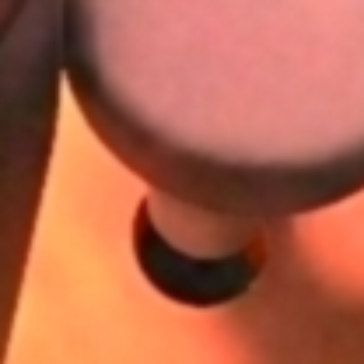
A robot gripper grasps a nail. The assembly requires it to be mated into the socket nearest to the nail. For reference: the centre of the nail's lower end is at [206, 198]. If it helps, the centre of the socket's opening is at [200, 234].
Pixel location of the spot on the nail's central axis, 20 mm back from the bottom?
[222, 134]
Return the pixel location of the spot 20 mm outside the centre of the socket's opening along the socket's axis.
[200, 176]
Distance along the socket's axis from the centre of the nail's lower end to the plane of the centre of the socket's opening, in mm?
2.4 mm
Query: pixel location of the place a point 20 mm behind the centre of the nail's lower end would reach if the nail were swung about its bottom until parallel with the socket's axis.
[207, 135]
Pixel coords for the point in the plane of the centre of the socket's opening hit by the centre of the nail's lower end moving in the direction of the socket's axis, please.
[206, 204]
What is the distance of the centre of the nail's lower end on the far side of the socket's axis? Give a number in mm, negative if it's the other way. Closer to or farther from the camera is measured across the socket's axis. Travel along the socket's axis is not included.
3.5
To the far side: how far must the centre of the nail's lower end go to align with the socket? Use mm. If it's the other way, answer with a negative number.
-3.5
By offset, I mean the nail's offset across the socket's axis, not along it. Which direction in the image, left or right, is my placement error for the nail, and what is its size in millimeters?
Right, 0.7 mm
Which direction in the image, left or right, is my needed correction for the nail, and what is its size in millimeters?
Left, 0.7 mm
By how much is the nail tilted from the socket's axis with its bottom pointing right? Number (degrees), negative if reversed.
-4
